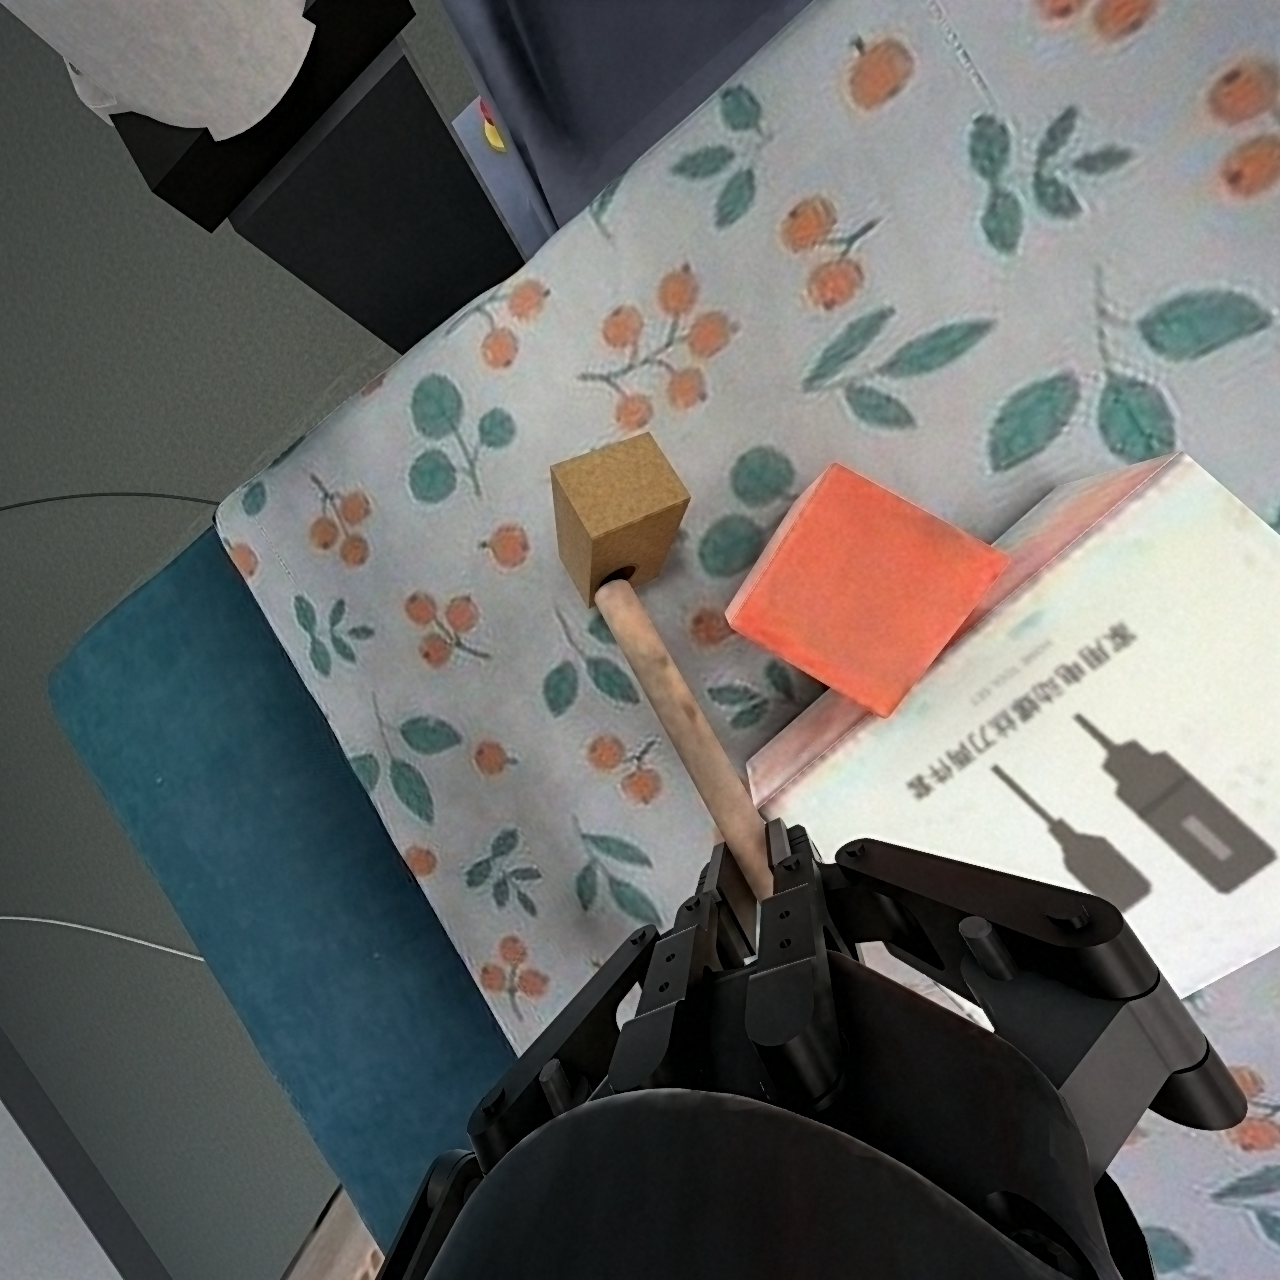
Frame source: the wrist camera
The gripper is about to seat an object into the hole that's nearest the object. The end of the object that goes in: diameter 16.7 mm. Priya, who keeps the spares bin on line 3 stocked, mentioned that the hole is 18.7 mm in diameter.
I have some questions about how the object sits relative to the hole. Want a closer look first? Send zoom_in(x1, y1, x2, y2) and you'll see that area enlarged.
zoom_in(520, 510, 710, 700)
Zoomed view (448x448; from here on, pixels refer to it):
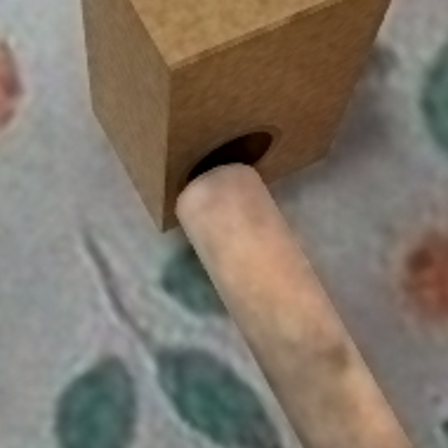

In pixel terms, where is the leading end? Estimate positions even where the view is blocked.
(207, 176)

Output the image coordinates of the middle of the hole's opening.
(230, 160)

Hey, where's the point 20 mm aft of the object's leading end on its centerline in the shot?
(259, 270)

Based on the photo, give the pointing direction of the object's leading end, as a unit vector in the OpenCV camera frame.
[-0.48, -0.87, 0.15]

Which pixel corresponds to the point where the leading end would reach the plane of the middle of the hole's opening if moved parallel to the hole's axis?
(198, 161)

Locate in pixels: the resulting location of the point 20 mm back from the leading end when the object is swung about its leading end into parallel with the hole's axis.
(259, 268)

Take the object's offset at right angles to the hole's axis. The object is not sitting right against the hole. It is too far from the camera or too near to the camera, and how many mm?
Too near to the camera, by 8.3 mm.

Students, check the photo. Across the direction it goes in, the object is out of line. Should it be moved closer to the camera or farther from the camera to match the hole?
Farther

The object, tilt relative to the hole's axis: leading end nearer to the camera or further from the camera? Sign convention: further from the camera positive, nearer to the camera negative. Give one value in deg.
-3

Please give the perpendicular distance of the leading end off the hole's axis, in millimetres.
9.8 mm
